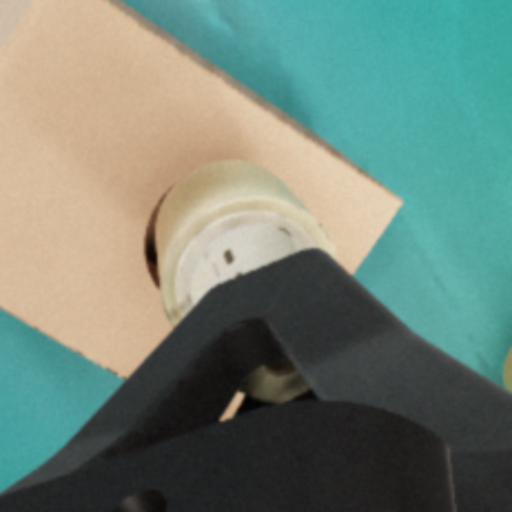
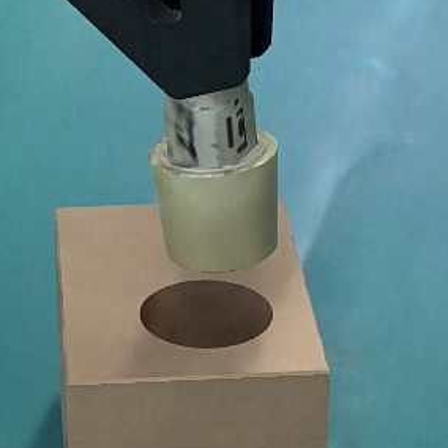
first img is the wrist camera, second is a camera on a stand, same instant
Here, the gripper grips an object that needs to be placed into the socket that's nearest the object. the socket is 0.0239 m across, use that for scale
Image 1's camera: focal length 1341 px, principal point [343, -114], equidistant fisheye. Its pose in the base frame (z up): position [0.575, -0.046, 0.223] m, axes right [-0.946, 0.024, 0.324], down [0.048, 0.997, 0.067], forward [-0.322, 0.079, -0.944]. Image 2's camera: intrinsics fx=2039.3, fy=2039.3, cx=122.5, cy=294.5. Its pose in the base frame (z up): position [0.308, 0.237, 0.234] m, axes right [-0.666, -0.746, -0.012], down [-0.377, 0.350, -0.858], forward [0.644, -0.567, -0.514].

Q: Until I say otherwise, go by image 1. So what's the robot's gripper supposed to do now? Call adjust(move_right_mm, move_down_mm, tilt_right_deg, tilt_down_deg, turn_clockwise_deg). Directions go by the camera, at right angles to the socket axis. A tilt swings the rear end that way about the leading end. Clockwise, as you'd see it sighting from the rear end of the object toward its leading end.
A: adjust(2.1, 5.6, 6, -2, 0)
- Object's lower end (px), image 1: [227, 228]
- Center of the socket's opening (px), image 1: [224, 241]
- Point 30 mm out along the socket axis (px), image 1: [283, 316]
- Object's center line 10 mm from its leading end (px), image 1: [238, 254]
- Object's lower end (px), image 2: [222, 247]
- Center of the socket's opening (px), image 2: [206, 313]
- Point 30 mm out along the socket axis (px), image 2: [207, 164]
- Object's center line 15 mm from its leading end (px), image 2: [215, 171]
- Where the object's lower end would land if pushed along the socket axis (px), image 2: [221, 297]
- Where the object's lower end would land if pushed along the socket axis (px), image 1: [209, 205]
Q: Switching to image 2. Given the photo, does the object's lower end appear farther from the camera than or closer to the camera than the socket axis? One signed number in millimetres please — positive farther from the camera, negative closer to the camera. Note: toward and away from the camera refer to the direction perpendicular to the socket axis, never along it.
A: 5
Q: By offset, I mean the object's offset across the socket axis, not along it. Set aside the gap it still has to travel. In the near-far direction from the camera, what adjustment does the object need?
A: Move it nearer the camera.
